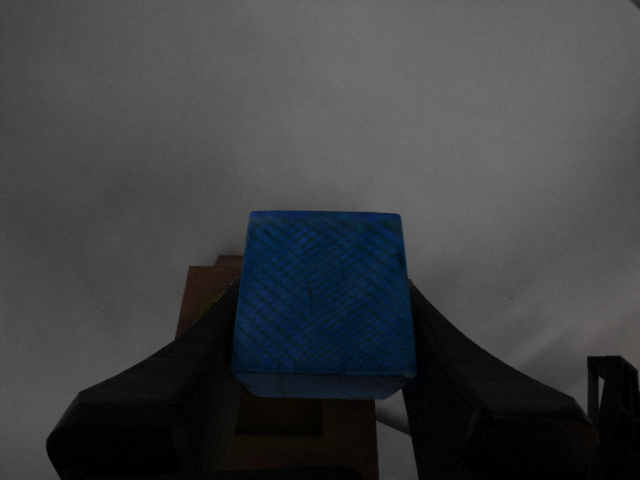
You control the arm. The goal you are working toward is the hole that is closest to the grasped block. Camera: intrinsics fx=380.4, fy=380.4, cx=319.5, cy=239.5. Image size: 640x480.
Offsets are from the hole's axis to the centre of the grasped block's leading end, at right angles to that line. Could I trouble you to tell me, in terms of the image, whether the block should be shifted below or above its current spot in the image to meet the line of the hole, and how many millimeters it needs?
Below, 9.7 mm

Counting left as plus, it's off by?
-24.9 mm
